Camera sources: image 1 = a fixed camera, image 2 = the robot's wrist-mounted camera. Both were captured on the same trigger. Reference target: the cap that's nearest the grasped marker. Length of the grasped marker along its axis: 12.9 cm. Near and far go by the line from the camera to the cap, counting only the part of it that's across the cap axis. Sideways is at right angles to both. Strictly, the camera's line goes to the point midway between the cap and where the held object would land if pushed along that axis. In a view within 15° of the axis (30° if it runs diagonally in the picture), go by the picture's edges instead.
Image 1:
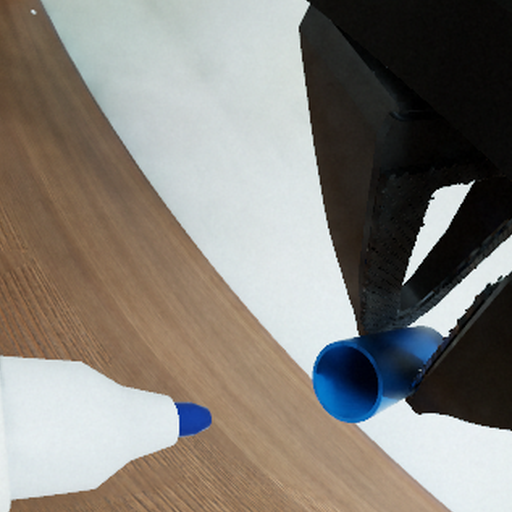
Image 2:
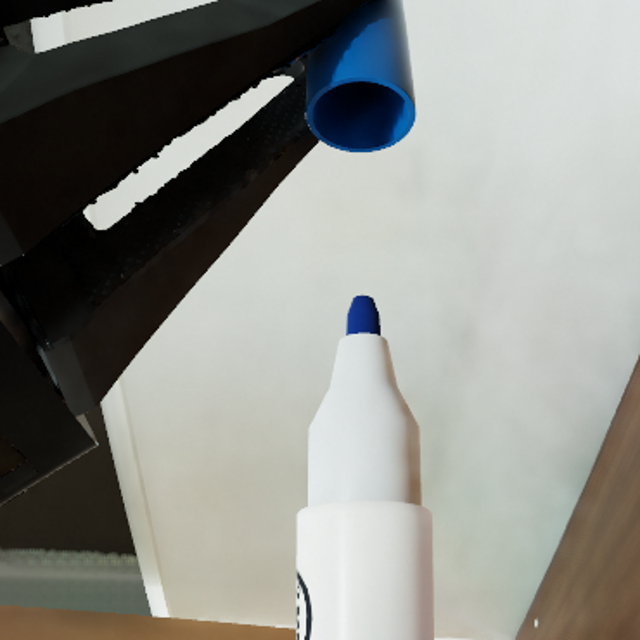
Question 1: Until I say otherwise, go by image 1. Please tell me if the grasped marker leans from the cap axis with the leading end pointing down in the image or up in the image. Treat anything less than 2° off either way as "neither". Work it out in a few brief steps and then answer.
Leading end at (210,417)
20 mm back along its center line: (61,426)
If it were straight, that would be at (72,459)
The difference has a component of 36.3 px up in the image
At about 10.53 px/mm, that's 36.3 / 10.53 = 3.4 mm
Its rear end leans asin(3.4 / 20) = 10° that way, so its leading end points down in the image
Final answer: Down
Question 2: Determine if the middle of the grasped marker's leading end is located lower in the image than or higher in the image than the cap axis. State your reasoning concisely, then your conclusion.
Leading end at (210,417), cap at (345,382)
Gap along the axis ≈ 32.0 mm
Pushed straight in, it lands at (341,374)
Its miss has a component of 9.1 px up in the image
Scale that way ≈ 5.57 px/mm
Offset = 9.1 / 5.57 = 1.6 mm
Final answer: Higher
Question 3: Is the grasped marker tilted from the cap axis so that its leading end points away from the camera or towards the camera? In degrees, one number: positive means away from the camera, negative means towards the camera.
-4
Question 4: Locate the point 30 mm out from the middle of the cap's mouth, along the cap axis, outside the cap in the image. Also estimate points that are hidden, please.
(227,425)
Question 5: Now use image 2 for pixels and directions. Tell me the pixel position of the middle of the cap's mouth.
(361,116)
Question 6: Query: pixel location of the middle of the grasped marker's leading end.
(362,294)
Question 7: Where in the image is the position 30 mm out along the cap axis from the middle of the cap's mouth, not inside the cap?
(365,274)
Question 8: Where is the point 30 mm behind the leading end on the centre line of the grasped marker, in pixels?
(364,534)
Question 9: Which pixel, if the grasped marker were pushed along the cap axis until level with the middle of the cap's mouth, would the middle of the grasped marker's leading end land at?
(358,124)
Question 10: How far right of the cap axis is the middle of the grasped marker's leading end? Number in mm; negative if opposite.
-0.3
